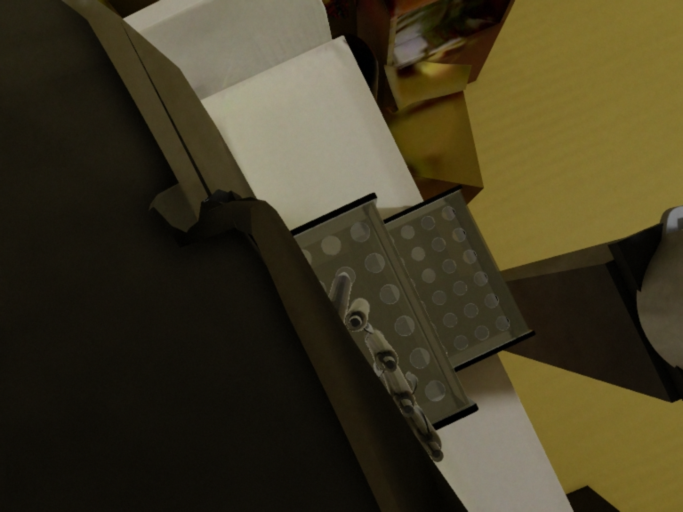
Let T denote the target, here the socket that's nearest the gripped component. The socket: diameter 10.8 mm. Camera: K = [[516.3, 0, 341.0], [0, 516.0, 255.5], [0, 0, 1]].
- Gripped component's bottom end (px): (344, 274)
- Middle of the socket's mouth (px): (345, 276)
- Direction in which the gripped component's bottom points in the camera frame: [0.08, -0.28, 0.96]
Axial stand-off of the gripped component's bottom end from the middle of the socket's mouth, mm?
Unclear from nearly end-on: about 0 to 28 mm. A look from the side would help.
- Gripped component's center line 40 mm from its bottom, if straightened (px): (341, 269)
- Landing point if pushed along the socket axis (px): (345, 275)
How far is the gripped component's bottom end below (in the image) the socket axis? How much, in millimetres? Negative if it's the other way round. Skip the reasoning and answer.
-0.3
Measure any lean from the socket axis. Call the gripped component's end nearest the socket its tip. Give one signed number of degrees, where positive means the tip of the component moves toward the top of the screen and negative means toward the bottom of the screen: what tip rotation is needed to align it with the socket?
-22
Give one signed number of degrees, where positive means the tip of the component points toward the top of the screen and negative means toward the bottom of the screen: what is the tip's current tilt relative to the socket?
22
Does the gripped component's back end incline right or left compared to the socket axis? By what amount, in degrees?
Left, 2°
